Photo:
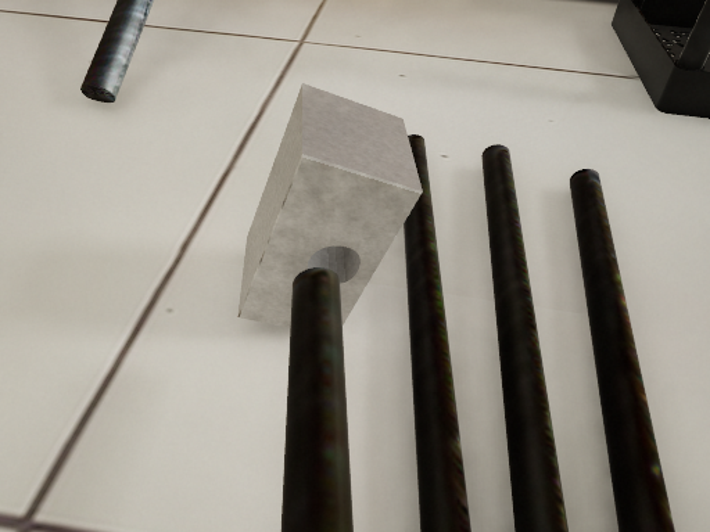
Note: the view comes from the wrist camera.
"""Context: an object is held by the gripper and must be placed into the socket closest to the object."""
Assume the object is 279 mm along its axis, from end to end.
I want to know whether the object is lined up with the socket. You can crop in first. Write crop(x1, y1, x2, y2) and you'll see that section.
crop(150, 100, 500, 450)
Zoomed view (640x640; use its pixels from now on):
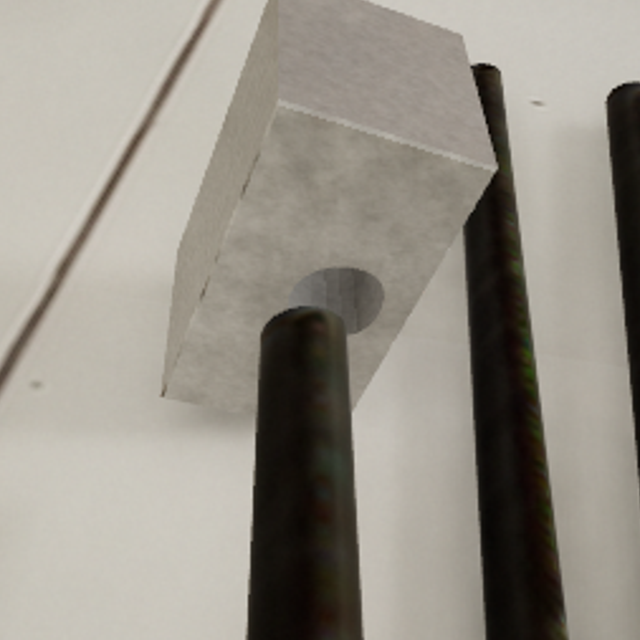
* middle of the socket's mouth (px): [337, 301]
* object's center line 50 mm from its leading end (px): [306, 535]
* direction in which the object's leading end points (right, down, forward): [-0.06, -0.62, 0.78]
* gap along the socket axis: 22.9 mm
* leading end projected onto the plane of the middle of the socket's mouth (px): [303, 265]

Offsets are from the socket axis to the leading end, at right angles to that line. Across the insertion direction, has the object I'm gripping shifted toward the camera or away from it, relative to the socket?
It has shifted toward the camera.

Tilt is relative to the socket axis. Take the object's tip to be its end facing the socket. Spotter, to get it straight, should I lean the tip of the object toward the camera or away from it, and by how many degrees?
Toward the camera, 5.3°

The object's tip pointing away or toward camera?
away
